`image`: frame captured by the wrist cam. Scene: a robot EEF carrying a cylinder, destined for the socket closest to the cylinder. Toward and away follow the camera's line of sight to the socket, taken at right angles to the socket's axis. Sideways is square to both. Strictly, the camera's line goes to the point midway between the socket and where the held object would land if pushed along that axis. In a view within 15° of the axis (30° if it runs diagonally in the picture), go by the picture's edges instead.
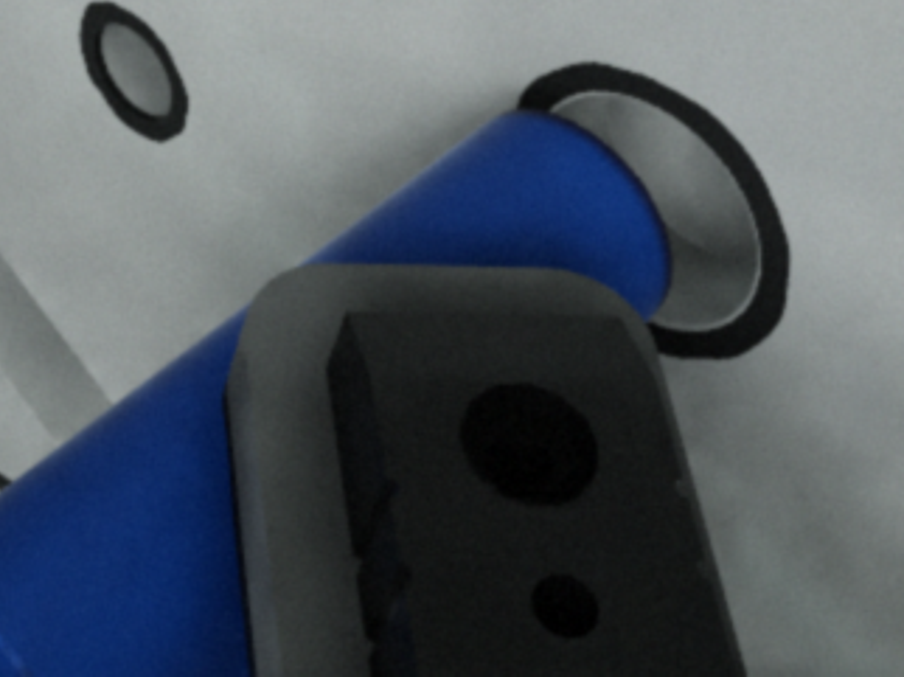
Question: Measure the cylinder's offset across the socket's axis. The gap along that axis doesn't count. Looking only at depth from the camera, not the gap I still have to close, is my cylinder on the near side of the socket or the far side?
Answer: It's on the far side.

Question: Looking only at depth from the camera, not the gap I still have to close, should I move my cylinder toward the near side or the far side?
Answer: Toward the near side.

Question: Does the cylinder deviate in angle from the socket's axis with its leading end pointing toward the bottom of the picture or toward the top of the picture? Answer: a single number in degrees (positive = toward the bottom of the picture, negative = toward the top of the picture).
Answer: 0
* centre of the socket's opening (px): [641, 213]
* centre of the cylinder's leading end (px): [571, 216]
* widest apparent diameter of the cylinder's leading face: 255 px
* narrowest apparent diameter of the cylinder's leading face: 158 px
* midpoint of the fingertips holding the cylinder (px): [399, 531]
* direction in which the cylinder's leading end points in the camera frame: [0.68, -0.44, 0.59]
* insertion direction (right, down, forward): [0.68, -0.44, 0.59]
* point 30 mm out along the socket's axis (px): [326, 488]
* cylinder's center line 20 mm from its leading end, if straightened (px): [365, 390]
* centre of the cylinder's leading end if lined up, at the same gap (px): [614, 237]
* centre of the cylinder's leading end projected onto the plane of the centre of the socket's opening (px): [598, 192]
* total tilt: 0°
